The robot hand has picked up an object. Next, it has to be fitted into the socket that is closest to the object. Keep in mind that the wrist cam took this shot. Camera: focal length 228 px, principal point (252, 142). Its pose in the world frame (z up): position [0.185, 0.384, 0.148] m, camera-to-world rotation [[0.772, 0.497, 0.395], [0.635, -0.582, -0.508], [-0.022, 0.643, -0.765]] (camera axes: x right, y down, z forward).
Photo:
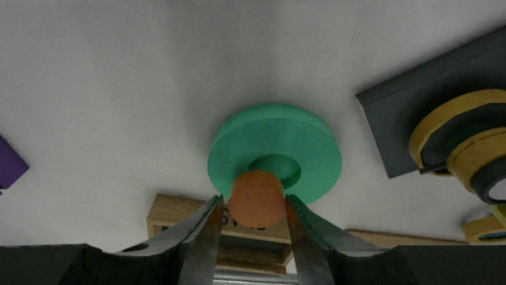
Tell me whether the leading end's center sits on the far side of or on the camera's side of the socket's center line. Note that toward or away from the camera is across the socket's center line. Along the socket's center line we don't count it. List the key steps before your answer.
Leading end at (256, 191), socket at (273, 174)
Gap along the axis ≈ 8.3 mm
Pushed straight in, it lands at (256, 182)
Its miss has a component of 8.1 px away from the camera
Scale that way ≈ 0.96 px/mm
Offset = 8.1 / 0.96 = 8.4 mm
Final answer: far side
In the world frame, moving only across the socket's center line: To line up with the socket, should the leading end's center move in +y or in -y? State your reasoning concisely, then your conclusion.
Move right ≈ 11.7 mm, along [0.74, 0.67, 0.00]
Move away from the camera ≈ -8.4 mm, along [0.67, -0.74, 0.00]
y: 11.7 × 0.67 + -8.4 × -0.74 = 14.1 mm
Final answer: +y
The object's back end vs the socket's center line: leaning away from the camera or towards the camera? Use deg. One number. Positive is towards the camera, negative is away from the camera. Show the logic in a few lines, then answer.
If it were straight, the object would be seen about 52° from end-on
It's seen about 41° from end-on
Its back end leans 52 - 41 = 11° towards the camera, so its leading end points away from the camera
Final answer: 11
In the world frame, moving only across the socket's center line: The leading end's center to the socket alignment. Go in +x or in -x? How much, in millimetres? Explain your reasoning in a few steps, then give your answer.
Move right ≈ 11.7 mm, along [0.74, 0.67, 0.00]
Move away from the camera ≈ -8.4 mm, along [0.67, -0.74, 0.00]
x: 11.7 × 0.74 + -8.4 × 0.67 = 3.0 mm
Final answer: 3.0 mm +x
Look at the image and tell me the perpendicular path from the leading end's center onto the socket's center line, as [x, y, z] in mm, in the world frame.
[3.0, 14.1, 0.0]
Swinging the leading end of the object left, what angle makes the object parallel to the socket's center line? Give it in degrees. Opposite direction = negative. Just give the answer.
-1
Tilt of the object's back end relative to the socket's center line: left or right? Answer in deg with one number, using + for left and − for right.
-1
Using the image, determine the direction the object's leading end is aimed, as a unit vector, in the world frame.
[0.12, -0.16, -0.98]
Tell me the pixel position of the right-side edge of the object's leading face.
(283, 191)
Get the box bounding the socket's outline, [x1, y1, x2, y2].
[246, 154, 301, 191]
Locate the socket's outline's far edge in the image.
(273, 191)
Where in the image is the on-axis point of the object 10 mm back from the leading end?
(256, 202)
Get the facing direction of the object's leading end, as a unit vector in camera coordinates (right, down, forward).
[0.01, -0.48, 0.88]
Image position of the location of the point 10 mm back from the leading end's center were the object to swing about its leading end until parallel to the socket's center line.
(256, 204)
